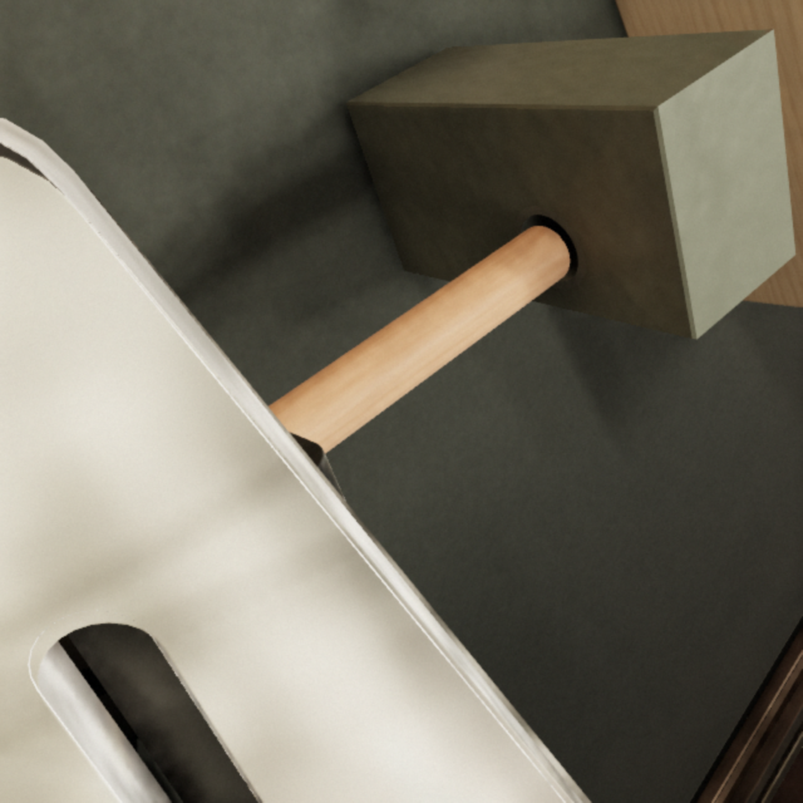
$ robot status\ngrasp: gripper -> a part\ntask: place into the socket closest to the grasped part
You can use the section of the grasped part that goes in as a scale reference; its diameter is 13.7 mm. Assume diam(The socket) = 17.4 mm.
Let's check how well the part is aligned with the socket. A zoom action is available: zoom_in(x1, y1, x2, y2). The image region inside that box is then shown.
zoom_in(320, 180, 610, 470)
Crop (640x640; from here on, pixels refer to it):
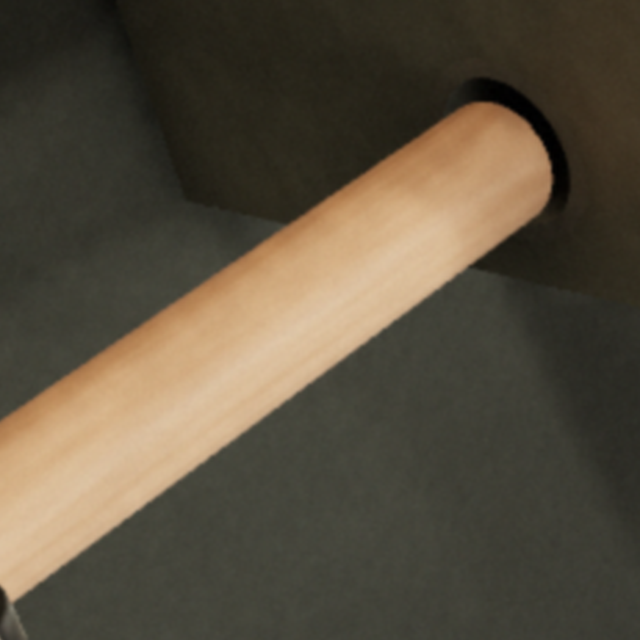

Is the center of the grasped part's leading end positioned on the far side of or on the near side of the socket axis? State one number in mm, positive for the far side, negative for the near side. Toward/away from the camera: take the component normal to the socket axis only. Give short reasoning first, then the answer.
Leading end at (507, 155), socket at (505, 152)
Gap along the axis ≈ 2.0 mm
Pushed straight in, it lands at (520, 146)
Its miss has a component of 15.1 px to the near side
Scale that way ≈ 5.92 px/mm
Offset = 15.1 / 5.92 = 2.6 mm
Answer: -2.6

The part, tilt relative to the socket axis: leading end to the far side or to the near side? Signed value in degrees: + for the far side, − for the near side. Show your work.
Leading end at (507, 155)
50 mm back along its center line: (164, 399)
If it were straight, that would be at (152, 407)
The difference has a component of 13.9 px to the near side
At about 4.59 px/mm, that's 13.9 / 4.59 = 3.0 mm
Its tail end leans asin(3.0 / 50) = 3° that way, so its leading end points to the far side
Answer: 3

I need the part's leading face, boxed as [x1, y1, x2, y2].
[457, 96, 559, 213]

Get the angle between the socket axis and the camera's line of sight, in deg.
53°

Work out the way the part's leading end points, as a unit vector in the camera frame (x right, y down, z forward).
[0.71, -0.53, 0.47]

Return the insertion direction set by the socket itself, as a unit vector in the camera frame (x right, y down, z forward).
[0.73, -0.54, 0.41]
